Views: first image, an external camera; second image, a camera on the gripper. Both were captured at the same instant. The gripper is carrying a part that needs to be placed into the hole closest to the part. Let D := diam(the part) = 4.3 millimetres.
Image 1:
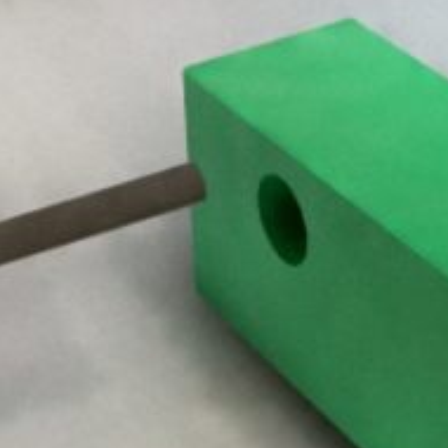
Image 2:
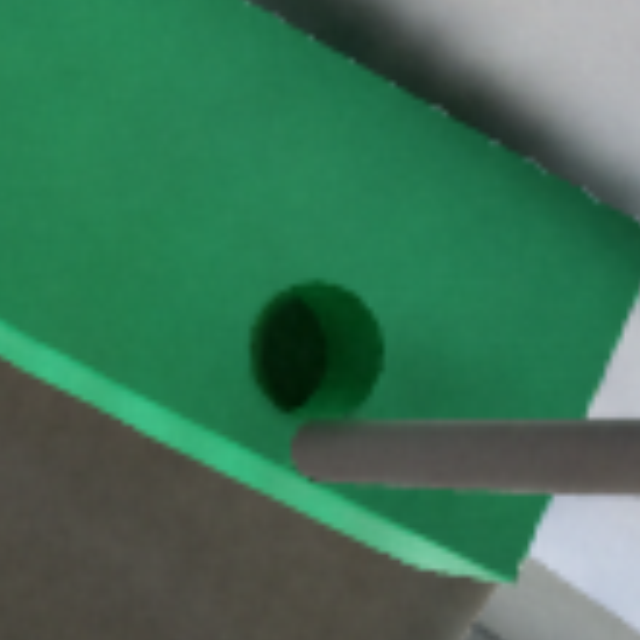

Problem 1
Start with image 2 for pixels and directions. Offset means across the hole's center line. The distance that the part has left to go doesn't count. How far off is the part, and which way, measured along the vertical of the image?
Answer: 7.0 mm toward the bottom

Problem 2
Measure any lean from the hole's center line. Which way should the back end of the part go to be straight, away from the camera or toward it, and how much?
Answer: Toward the camera, 6 degrees.

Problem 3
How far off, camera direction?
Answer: 2.8 mm too close to the camera.
